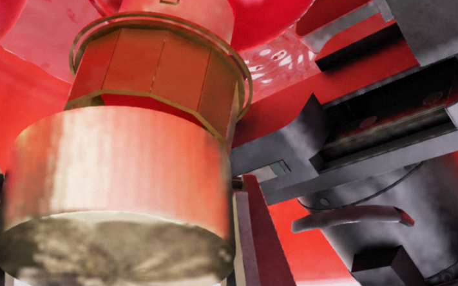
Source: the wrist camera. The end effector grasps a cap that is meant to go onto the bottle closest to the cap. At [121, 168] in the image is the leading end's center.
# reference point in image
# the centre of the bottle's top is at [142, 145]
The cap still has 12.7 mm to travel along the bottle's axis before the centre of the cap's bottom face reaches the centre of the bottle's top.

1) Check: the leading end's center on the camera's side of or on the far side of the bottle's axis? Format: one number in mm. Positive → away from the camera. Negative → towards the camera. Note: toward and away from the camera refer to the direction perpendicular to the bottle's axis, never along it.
-9
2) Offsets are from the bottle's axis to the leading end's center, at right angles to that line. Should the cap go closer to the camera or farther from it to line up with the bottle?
Farther
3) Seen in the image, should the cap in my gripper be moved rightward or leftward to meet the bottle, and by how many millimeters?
Rightward, 3 mm
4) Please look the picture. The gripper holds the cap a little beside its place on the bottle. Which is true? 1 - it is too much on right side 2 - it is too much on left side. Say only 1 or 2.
2
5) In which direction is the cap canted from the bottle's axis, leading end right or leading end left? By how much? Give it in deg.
11.0° left
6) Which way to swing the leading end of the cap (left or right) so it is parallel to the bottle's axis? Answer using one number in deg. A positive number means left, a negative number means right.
-11.0
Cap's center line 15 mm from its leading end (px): [117, 232]
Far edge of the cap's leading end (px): [109, 215]
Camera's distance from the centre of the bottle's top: 14.6 cm
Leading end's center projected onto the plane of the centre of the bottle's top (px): [134, 121]
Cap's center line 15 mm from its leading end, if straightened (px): [103, 230]
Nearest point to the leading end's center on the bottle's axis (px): [130, 190]
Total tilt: 11.1°
